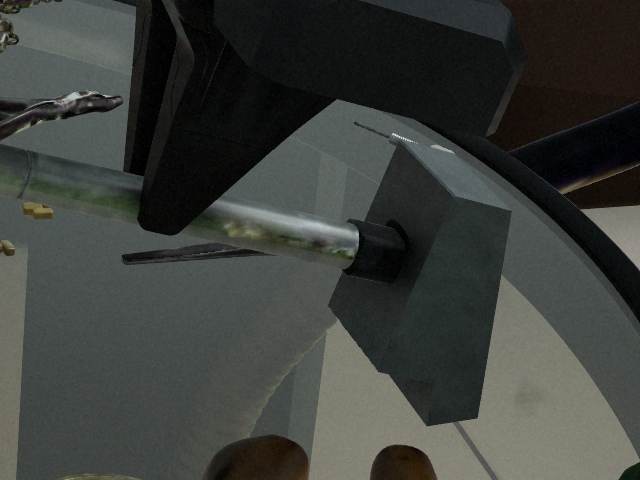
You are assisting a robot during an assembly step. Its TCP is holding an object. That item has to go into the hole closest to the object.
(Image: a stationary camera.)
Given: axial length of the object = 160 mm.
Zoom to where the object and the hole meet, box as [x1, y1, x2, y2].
[200, 110, 490, 400]
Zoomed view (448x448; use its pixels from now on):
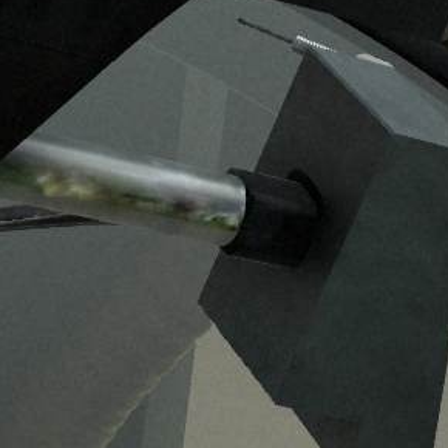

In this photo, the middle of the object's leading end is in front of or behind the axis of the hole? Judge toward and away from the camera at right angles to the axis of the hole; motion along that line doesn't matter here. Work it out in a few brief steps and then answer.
Leading end at (297, 226), hole at (293, 221)
Gap along the axis ≈ 2.4 mm
Pushed straight in, it lands at (309, 229)
Its miss has a component of 17.6 px toward the viewer
Scale that way ≈ 2.78 px/mm
Offset = 17.6 / 2.78 = 6.3 mm
Final answer: in front

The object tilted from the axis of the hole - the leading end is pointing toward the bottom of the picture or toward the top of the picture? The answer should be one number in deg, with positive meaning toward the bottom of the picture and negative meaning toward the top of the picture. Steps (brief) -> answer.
Leading end at (297, 226)
50 mm back along its center line: (48, 171)
If it were straight, that would be at (51, 166)
The difference has a component of 5.4 px toward the bottom of the picture
At about 5.85 px/mm, that's 5.4 / 5.85 = 0.9 mm
Its tail end leans asin(0.9 / 50) = 1° that way, so its leading end points toward the top of the picture
Final answer: -1

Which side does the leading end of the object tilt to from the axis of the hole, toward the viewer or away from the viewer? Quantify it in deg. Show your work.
Leading end at (297, 226)
50 mm back along its center line: (48, 171)
If it were straight, that would be at (51, 166)
The difference has a component of 1.1 px away from the viewer
At about 2.51 px/mm, that's 1.1 / 2.51 = 0.4 mm
Its tail end leans asin(0.4 / 50) = 0° that way
Final answer: 0 degrees
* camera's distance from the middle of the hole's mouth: 59.3 cm
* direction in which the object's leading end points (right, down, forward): [0.87, 0.19, 0.46]
